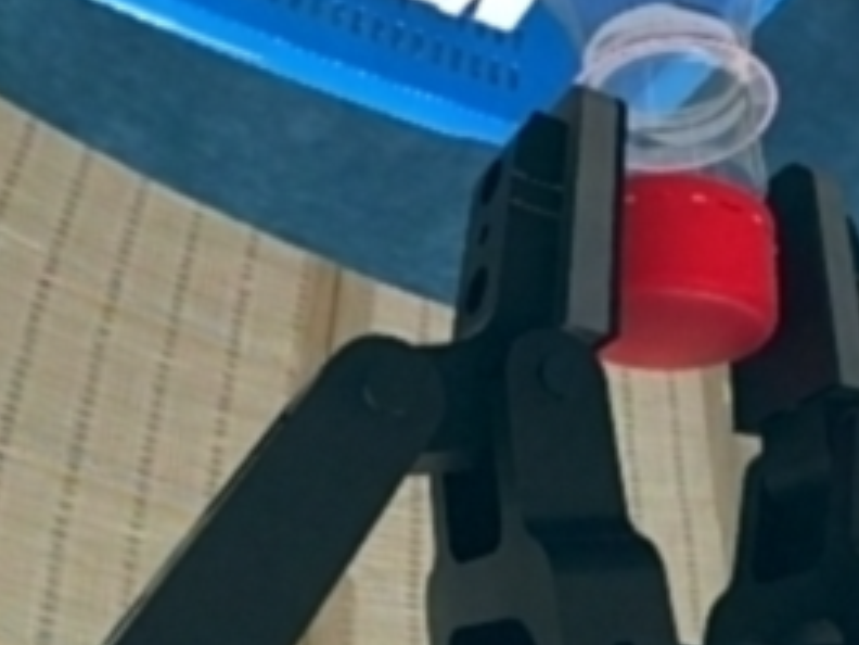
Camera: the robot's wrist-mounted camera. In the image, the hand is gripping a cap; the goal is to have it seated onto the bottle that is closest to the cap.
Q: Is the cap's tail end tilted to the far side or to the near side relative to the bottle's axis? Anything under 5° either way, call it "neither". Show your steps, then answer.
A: Leading end at (666, 230)
10 mm back along its center line: (666, 290)
If it were straight, that would be at (673, 290)
The difference has a component of 0.2 px to the far side
At about 3.26 px/mm, that's 0.2 / 3.26 = 0.1 mm
Its tail end leans asin(0.1 / 10) = 1° that way, so its leading end points to the near side
Answer: neither
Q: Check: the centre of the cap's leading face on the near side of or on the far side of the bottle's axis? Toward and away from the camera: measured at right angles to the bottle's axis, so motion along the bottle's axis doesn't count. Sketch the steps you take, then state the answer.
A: Leading end at (666, 230), bottle at (681, 198)
Gap along the axis ≈ 3.5 mm
Pushed straight on, it lands at (664, 210)
Its miss has a component of 10.5 px to the far side
Scale that way ≈ 3.64 px/mm
Offset = 10.5 / 3.64 = 2.9 mm
Answer: far side
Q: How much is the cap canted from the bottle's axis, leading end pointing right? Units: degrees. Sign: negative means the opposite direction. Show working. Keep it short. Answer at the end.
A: Leading end at (666, 230)
10 mm back along its center line: (666, 290)
If it were straight, that would be at (673, 290)
The difference has a component of 6.7 px left
At about 7.25 px/mm, that's 6.7 / 7.25 = 0.9 mm
Its tail end leans asin(0.9 / 10) = 5° that way, so its leading end points right
Answer: 5
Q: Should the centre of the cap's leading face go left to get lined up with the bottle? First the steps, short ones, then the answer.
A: Leading end at (666, 230), bottle at (681, 198)
Gap along the axis ≈ 3.5 mm
Pushed straight on, it lands at (664, 210)
Its miss has a component of 18.4 px left
Scale that way ≈ 6.89 px/mm
Offset = 18.4 / 6.89 = 2.7 mm
Answer: no
